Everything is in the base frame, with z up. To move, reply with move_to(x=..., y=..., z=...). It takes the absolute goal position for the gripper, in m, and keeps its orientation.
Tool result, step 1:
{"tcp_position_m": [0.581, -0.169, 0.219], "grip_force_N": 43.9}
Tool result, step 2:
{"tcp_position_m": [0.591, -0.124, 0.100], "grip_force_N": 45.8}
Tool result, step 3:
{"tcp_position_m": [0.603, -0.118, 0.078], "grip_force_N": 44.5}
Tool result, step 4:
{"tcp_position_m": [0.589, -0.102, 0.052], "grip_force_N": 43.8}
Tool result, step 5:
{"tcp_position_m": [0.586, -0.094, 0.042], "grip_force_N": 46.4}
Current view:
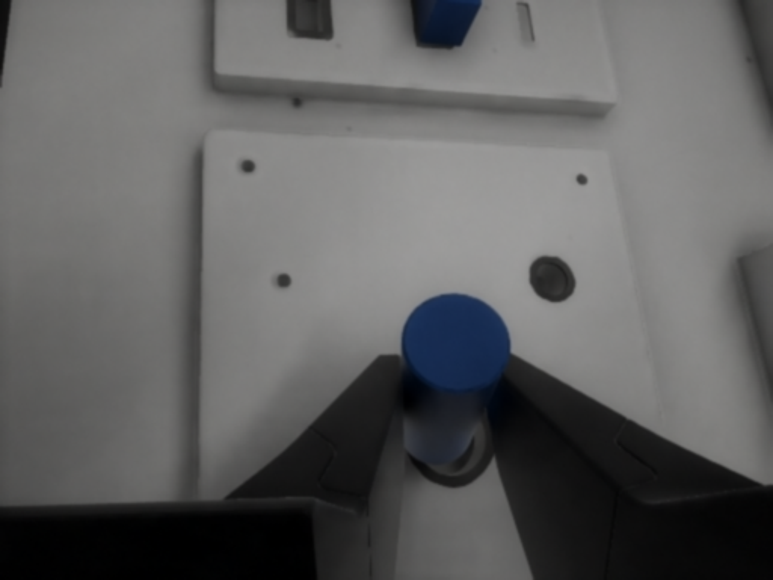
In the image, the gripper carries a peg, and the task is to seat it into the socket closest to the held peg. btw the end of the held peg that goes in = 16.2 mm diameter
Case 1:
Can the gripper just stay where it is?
move_to(x=0.586, y=-0.094, z=0.042)

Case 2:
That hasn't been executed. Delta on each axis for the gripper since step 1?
[0.005, 0.075, -0.177]
